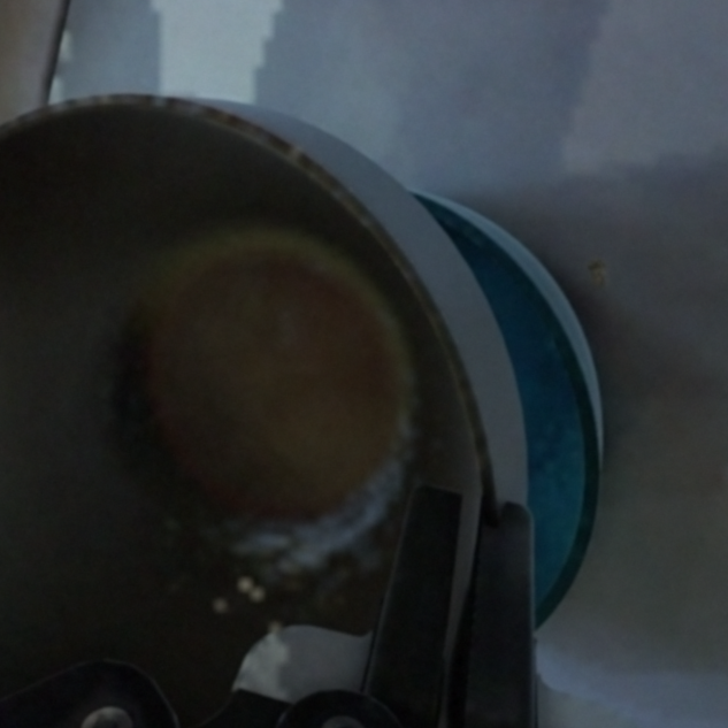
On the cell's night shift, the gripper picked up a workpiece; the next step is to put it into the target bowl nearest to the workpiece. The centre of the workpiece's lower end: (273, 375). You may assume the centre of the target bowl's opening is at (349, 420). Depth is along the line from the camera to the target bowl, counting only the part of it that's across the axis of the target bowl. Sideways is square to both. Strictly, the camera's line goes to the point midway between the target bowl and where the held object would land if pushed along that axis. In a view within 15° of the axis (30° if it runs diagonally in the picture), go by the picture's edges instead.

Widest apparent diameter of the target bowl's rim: 486 px
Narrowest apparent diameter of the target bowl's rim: 388 px
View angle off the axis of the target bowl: 33.2 degrees
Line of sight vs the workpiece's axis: 28.2 degrees
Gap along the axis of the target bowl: 25.1 mm
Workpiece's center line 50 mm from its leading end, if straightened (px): (110, 456)
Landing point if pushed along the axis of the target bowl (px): (328, 348)
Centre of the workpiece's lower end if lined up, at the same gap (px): (296, 457)

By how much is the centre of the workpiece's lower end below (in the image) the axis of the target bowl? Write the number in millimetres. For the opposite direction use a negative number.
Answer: -17.2

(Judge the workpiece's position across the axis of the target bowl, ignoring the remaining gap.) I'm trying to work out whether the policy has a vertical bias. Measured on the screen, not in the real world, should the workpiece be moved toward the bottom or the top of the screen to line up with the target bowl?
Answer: Bottom

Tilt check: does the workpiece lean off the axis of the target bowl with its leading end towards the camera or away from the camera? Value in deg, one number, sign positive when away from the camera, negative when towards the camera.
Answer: 8.1

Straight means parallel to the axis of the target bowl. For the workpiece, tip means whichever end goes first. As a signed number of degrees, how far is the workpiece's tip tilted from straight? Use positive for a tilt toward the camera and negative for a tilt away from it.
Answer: -8.1°
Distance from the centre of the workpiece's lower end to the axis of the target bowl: 17.8 mm
